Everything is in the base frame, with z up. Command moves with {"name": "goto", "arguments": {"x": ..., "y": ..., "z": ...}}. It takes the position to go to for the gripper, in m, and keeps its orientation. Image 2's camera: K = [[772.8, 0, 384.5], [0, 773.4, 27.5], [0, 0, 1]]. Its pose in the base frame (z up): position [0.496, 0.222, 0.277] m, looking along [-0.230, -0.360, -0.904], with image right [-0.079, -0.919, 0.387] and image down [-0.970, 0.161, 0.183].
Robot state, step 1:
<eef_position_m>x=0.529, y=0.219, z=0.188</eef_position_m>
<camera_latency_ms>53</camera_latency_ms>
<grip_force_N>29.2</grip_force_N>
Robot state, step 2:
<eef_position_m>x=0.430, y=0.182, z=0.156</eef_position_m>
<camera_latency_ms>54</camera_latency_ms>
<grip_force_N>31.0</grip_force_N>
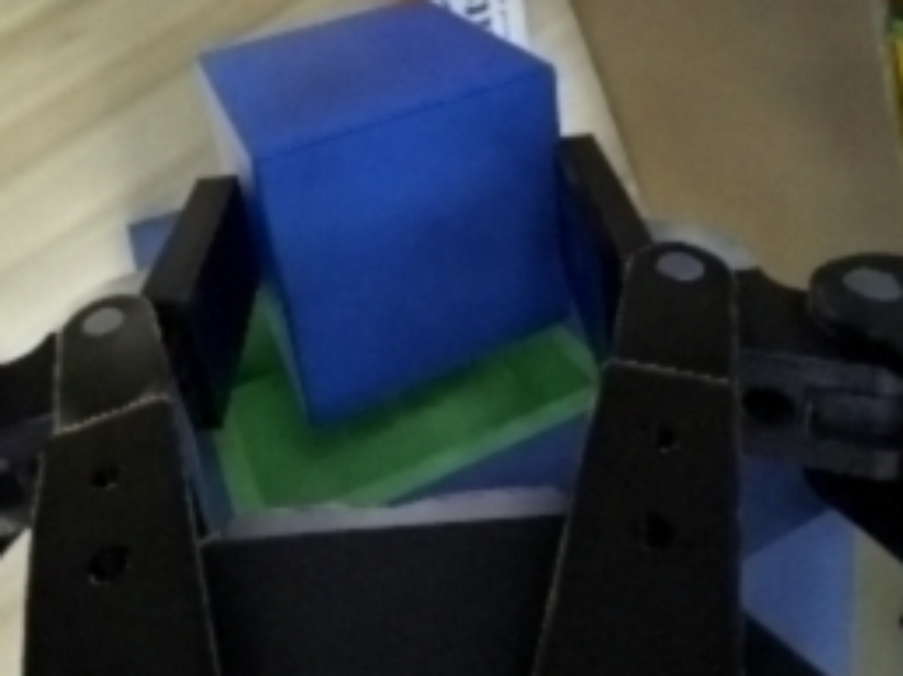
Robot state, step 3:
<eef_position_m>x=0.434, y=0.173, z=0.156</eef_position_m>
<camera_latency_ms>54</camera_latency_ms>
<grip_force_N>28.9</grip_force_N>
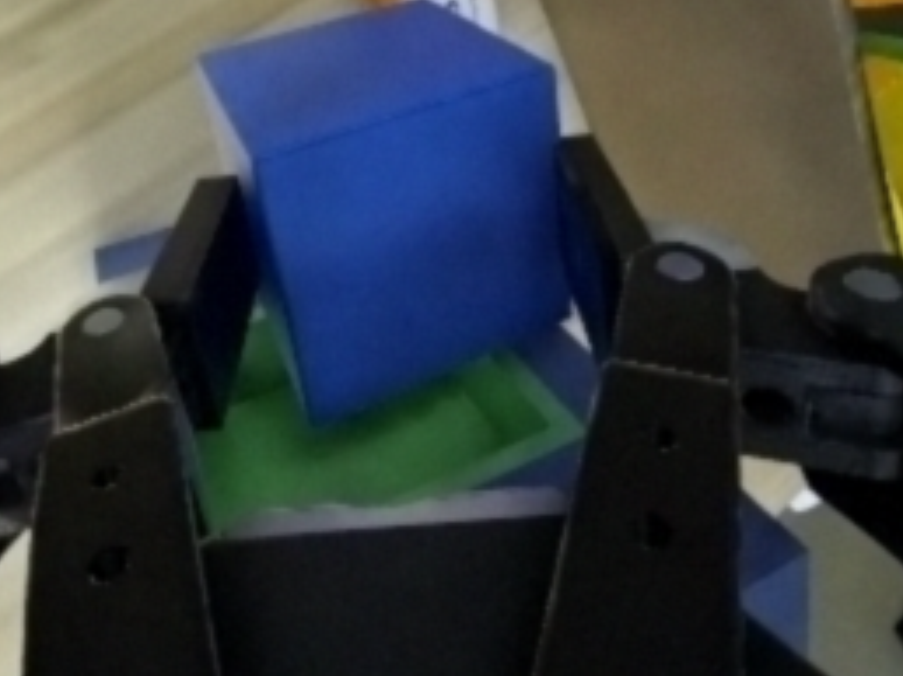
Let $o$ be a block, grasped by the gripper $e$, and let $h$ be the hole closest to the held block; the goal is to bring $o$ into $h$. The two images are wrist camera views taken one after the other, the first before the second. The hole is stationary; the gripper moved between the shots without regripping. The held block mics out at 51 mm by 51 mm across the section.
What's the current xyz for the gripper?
x=0.434, y=0.173, z=0.156

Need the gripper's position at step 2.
x=0.430, y=0.182, z=0.156
